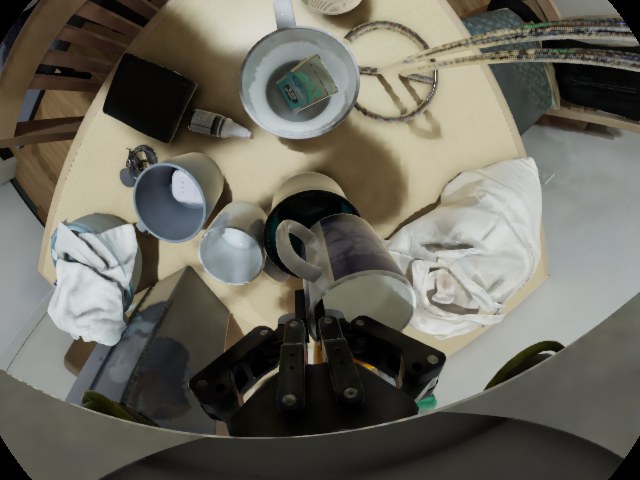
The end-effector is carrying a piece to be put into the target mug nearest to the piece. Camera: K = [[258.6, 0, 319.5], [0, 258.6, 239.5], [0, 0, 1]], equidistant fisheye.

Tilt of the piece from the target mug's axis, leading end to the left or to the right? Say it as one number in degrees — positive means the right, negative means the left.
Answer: -1
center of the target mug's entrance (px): [314, 239]
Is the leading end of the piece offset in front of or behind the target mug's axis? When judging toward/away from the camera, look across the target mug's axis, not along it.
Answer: behind
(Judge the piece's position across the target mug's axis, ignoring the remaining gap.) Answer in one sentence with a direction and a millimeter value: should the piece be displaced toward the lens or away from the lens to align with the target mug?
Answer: It should be displaced 7.4 mm toward the lens.
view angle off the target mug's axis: 29°
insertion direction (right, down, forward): [-0.09, -0.48, 0.87]
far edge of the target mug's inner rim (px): [324, 276]
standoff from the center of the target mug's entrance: 16.7 mm
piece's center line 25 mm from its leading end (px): [344, 263]
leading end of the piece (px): [339, 249]
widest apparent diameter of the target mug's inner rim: 93 px
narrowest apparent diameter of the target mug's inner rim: 81 px
